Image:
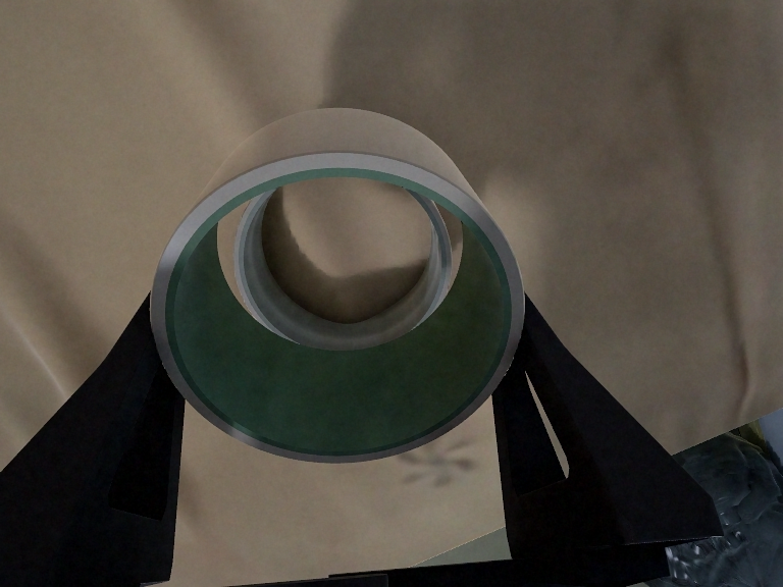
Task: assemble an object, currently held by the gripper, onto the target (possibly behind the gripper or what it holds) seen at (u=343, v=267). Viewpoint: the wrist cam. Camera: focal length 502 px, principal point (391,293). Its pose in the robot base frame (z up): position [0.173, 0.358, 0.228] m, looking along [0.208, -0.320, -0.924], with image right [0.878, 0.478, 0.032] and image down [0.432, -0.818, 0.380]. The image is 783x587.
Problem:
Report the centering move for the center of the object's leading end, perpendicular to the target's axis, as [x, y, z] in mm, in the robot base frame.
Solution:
[5.9, -15.7, 0.0]
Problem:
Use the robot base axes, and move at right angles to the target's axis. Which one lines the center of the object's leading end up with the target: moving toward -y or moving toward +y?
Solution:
-y
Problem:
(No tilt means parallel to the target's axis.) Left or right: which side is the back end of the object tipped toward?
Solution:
Right
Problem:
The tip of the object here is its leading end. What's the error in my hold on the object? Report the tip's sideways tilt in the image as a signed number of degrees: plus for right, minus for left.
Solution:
-5°
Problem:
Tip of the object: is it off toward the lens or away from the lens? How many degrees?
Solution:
Toward the lens, 7°
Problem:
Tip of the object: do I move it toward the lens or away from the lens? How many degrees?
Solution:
Away from the lens, 7°
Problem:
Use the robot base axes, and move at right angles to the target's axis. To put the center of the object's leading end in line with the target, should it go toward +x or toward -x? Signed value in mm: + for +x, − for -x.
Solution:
+5.9
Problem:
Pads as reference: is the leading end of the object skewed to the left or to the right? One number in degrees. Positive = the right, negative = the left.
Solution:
+2
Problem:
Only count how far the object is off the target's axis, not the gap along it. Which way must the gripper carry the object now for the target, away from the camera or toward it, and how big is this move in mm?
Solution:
Away from the camera, 16.7 mm.
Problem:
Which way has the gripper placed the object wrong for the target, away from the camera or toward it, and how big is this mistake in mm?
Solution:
Toward the camera, 16.7 mm.
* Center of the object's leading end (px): (342,252)
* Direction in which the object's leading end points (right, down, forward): [-0.09, -0.50, 0.86]
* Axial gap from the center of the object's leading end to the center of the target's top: 32.6 mm
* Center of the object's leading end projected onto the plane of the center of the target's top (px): (347,225)
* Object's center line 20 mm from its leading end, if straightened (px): (338,274)
